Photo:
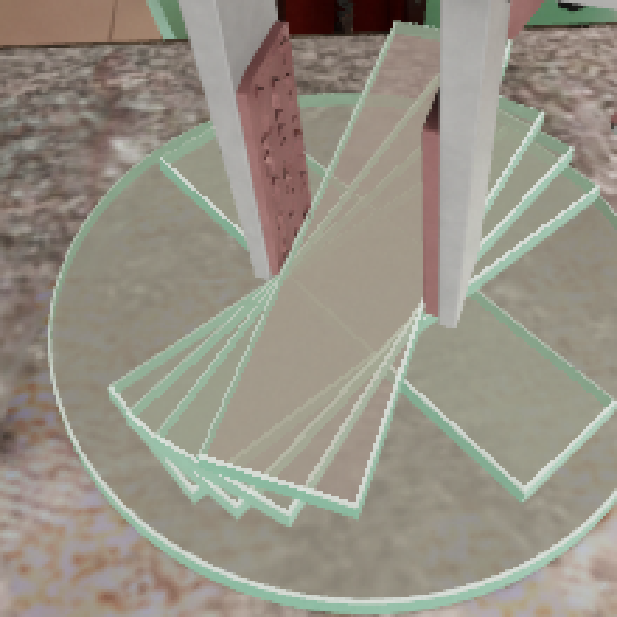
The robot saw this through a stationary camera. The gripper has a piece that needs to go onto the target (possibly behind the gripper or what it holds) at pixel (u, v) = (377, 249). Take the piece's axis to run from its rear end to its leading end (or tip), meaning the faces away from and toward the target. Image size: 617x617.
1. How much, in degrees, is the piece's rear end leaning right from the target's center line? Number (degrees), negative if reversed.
-4.2
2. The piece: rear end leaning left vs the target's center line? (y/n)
Yes
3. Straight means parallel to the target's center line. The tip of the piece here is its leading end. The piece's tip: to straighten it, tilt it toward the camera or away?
Toward, by 3.5°.
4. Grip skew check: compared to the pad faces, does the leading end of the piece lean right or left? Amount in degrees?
Can't tell exactly from this view: somewhere between 7.0° left and 23.0° right. I'd look again from closer, or from another side.
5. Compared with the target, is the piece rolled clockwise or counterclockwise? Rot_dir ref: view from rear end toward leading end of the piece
Counterclockwise
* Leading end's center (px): [380, 227]
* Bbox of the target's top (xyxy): [149, 71, 544, 517]
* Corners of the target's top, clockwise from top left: [434, 71], [544, 111], [289, 517], [149, 436]
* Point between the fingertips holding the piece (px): [367, 258]
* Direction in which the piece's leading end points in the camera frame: [0.08, 0.72, 0.69]
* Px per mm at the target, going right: 4.6
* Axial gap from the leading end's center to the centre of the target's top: 7.3 mm
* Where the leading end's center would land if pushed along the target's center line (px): [379, 249]
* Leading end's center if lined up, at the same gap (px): [378, 226]
